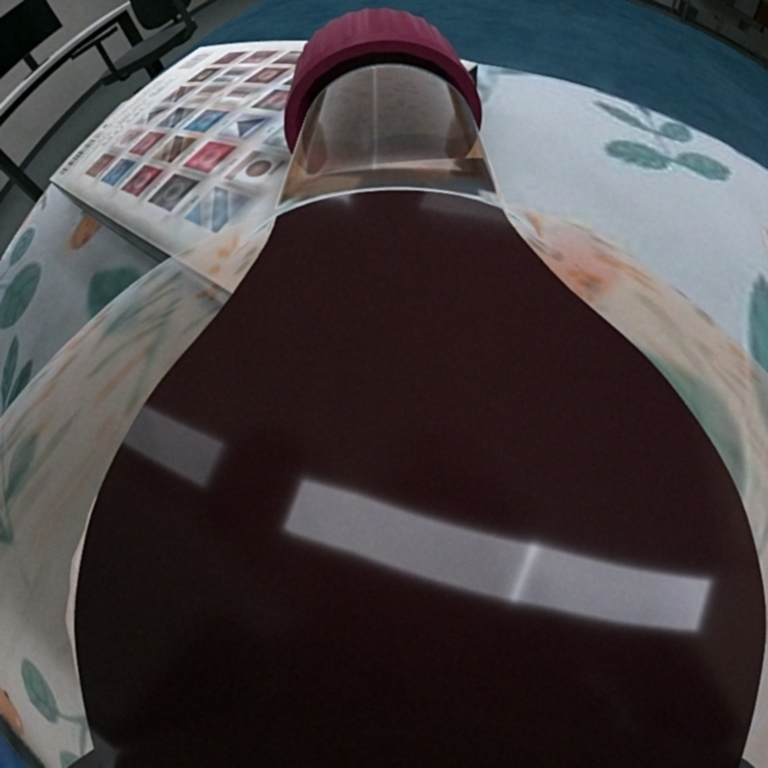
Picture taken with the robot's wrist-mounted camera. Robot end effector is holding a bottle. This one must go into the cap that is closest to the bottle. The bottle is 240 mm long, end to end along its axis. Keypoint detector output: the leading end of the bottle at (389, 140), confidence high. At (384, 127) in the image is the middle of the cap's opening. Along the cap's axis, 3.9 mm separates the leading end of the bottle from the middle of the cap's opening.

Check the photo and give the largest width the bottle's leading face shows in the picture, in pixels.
172 px

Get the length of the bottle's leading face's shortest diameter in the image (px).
139 px

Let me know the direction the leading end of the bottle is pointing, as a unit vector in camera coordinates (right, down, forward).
[-0.01, -0.92, 0.39]

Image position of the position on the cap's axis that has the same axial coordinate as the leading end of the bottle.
(386, 141)

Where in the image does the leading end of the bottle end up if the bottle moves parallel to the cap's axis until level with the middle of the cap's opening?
(386, 126)

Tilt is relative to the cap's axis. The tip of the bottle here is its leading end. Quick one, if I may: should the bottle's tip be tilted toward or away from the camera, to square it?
Toward

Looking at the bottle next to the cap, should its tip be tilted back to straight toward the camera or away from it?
Its tip should be tilted back toward the camera.

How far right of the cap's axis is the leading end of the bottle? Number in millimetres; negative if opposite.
0.3

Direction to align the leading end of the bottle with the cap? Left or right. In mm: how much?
Left, 0.3 mm

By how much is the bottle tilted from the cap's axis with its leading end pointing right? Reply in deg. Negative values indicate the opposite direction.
4

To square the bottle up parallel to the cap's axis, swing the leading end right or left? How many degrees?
Left, 4 deg
